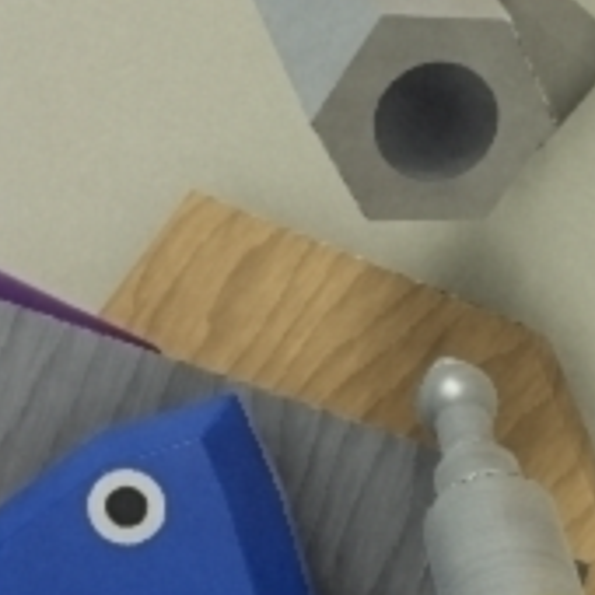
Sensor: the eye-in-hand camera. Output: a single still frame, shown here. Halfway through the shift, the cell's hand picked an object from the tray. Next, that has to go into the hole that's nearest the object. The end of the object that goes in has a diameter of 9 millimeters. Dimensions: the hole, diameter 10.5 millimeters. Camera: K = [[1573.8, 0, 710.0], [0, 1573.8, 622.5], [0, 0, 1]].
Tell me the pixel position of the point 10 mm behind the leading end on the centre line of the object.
[470, 451]

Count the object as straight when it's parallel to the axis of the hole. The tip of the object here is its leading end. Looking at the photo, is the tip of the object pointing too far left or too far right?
It's pointing too far right.

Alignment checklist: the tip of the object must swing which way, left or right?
left

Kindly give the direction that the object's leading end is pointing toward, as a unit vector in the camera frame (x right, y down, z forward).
[-0.28, -0.71, 0.65]

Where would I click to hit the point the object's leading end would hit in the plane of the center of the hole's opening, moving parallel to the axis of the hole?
[369, 204]

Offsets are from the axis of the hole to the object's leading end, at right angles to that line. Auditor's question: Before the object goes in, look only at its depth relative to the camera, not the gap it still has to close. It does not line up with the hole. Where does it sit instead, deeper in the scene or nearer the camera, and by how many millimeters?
Deeper in the scene, 4 mm

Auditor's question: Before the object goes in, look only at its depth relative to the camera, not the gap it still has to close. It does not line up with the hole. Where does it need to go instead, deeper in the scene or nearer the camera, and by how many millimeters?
Nearer the camera, 4 mm

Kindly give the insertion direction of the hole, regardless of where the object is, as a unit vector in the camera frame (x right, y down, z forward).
[-0.38, -0.67, 0.64]

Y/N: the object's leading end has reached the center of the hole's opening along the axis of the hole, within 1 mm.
No

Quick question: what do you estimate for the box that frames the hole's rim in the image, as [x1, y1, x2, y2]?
[373, 61, 498, 181]

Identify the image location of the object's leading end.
[446, 365]
